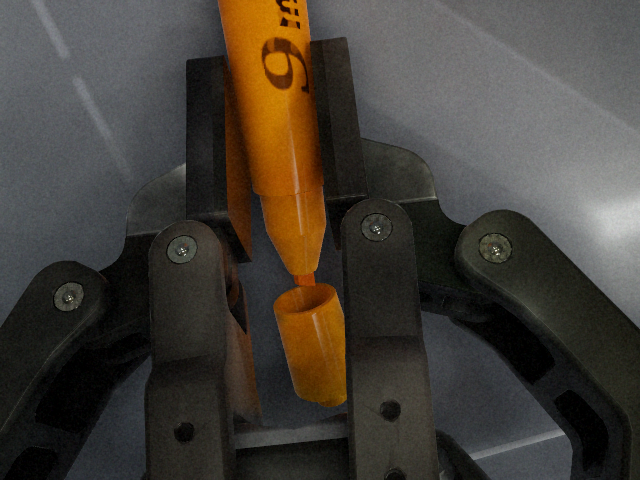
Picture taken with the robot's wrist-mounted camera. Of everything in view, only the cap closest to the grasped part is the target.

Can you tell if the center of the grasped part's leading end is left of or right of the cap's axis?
Right
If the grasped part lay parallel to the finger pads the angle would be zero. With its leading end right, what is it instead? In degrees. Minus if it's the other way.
0
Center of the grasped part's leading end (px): (307, 287)
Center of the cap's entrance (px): (304, 298)
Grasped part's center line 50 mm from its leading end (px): (275, 74)
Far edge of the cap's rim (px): (300, 286)
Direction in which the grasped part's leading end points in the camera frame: [0.13, 0.92, 0.37]
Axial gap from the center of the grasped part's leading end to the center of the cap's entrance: 4.1 mm
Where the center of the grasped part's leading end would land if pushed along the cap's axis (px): (311, 302)
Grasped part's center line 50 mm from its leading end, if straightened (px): (247, 80)
